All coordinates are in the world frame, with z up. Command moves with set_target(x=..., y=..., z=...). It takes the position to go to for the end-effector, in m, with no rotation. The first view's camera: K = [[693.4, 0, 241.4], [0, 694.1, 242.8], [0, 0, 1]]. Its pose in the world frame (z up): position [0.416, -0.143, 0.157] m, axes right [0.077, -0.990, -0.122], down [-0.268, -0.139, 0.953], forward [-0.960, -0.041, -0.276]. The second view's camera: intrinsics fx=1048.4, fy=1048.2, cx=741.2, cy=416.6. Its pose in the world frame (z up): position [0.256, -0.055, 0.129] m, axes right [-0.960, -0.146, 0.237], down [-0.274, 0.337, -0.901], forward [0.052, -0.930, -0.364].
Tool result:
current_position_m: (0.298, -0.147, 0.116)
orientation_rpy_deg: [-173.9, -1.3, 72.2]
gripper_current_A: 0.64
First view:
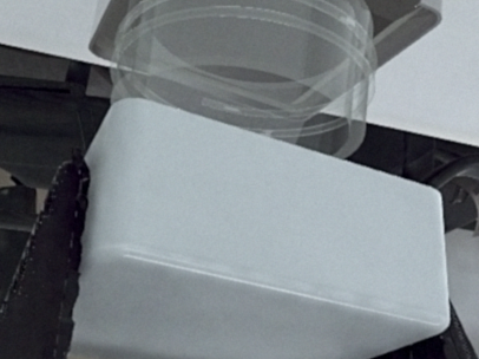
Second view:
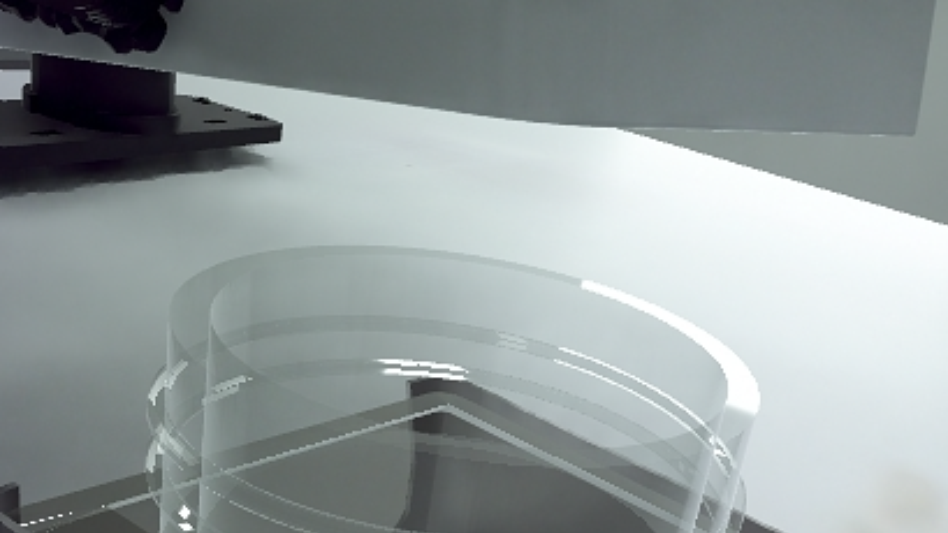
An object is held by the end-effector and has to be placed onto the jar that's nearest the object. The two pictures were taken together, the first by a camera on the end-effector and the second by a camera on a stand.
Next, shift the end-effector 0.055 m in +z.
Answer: set_target(x=0.298, y=-0.147, z=0.171)
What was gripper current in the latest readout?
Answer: 0.64 A
